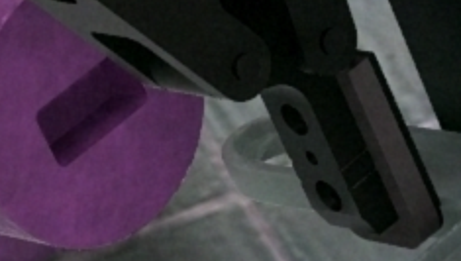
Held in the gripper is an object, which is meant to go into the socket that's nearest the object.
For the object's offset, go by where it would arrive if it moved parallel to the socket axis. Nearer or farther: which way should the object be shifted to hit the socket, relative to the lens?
Nearer
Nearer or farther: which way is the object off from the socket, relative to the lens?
Farther
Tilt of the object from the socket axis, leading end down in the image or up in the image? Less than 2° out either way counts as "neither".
neither
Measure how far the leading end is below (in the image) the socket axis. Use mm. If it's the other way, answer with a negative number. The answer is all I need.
2.5
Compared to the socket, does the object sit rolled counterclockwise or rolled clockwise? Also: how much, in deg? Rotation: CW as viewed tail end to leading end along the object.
clockwise, 1°
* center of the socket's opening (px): (92, 107)
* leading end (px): (241, 146)
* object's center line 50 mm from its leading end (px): (412, 178)
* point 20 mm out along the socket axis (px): (154, 118)
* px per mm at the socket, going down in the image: 5.2
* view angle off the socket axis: 37°
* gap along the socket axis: 34.6 mm
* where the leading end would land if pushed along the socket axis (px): (131, 127)
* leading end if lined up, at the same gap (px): (201, 126)
